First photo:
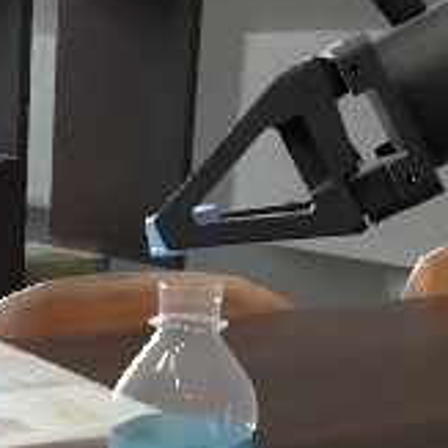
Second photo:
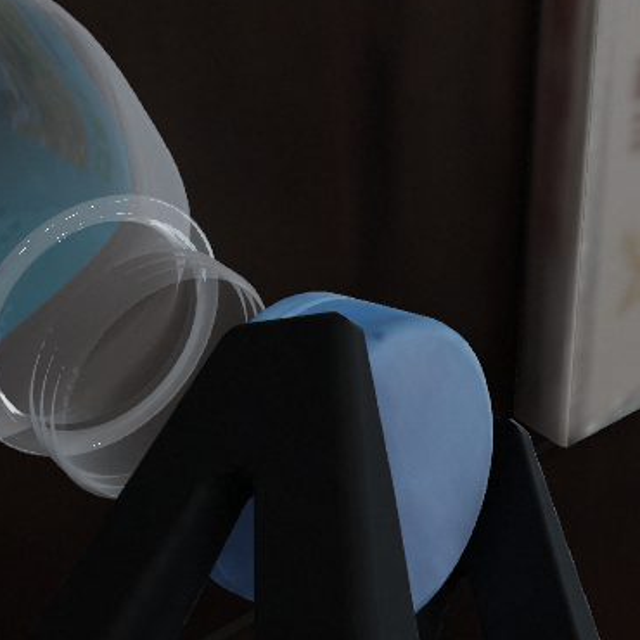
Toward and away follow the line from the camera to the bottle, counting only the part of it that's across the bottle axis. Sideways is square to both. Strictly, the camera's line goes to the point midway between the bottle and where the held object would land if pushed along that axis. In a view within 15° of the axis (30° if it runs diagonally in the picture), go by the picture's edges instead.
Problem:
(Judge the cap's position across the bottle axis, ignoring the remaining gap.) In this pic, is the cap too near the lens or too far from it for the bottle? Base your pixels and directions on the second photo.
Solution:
Too far
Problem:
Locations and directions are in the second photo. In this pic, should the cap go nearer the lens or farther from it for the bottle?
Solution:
Nearer
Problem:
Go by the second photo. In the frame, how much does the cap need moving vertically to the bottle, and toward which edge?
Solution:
3.3 mm, toward the bottom edge
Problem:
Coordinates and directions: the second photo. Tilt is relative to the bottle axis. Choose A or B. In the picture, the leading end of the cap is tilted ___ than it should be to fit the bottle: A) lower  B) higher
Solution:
A
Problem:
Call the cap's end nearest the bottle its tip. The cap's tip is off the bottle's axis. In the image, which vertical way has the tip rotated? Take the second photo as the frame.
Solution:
Down
